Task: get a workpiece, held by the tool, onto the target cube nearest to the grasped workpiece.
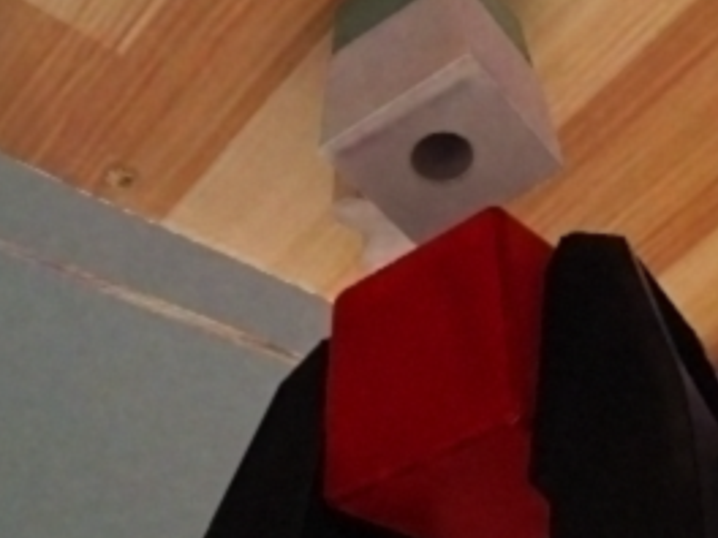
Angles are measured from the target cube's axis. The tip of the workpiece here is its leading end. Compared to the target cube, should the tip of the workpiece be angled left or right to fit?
Left.
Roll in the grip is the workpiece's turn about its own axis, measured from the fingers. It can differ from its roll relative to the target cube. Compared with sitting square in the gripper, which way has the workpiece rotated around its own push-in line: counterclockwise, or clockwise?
It has rotated counterclockwise, by 6 degrees.
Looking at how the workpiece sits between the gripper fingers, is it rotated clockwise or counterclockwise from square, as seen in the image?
Counterclockwise
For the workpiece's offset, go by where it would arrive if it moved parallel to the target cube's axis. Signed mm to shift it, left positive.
3.3 mm
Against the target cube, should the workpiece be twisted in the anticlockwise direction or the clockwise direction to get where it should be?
clockwise
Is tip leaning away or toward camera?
toward
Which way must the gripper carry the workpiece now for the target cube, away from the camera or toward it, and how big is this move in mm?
Toward the camera, 1.1 mm.
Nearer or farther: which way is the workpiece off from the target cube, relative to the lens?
Farther
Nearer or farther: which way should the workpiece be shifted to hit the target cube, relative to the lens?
Nearer
